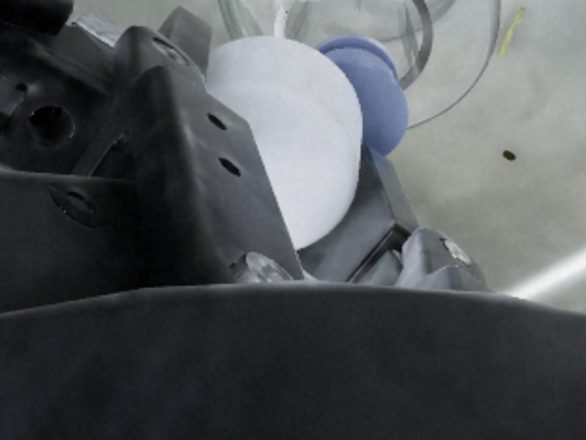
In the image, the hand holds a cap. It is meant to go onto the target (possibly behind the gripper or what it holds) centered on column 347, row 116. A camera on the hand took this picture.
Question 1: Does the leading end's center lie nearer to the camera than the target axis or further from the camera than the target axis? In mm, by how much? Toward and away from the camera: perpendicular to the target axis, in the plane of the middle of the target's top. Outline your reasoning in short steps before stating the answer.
Leading end at (268, 122), target at (347, 116)
Gap along the axis ≈ 1.0 mm
Pushed straight on, it lands at (268, 119)
Its miss has a component of 14.3 px further from the camera
Scale that way ≈ 5.13 px/mm
Offset = 14.3 / 5.13 = 2.8 mm
=> 2.8 mm further

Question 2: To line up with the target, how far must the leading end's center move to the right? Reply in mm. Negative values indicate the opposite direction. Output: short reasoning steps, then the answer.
Leading end at (268, 122), target at (347, 116)
Gap along the axis ≈ 1.0 mm
Pushed straight on, it lands at (268, 119)
Its miss has a component of 77.8 px to the left
Scale that way ≈ 5.88 px/mm
Offset = 77.8 / 5.88 = 13.2 mm
=> 13.2
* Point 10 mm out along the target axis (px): (345, 147)
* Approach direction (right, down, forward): [0.06, -0.48, 0.88]
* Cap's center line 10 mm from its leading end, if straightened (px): (261, 152)
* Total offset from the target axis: 13.5 mm
